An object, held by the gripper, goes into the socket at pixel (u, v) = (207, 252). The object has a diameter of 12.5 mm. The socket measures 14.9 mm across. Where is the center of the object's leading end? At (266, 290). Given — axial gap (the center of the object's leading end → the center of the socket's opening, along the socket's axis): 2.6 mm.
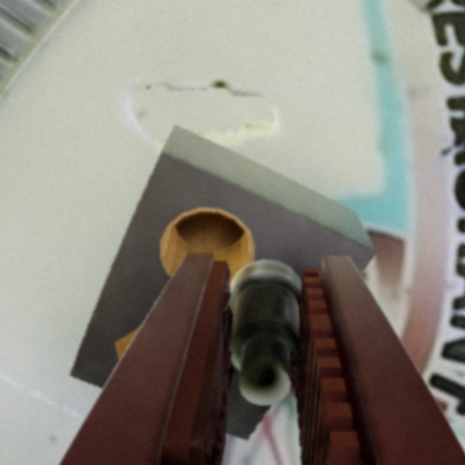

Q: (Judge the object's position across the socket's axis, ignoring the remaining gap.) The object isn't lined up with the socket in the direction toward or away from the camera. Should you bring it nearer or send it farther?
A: Nearer

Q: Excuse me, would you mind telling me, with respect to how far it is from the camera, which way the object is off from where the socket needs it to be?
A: Too far from the camera

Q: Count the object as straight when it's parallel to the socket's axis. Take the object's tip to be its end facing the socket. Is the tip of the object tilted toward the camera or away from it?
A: away

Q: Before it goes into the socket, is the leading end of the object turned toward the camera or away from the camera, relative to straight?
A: away

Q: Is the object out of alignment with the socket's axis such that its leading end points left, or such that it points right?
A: Right

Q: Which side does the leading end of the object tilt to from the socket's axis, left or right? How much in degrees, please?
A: 4° right
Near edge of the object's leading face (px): (267, 256)
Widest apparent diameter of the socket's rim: 88 px
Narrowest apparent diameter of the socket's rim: 78 px
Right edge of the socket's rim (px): (251, 251)
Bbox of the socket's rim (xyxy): [164, 211, 251, 290]
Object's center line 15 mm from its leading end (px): (265, 334)
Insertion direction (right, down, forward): [-0.05, -0.54, 0.84]
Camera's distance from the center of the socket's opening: 9.6 cm
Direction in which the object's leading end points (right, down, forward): [0.01, -0.49, 0.87]
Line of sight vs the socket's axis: 25°
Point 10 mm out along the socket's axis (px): (204, 279)
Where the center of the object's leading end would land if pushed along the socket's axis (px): (265, 283)
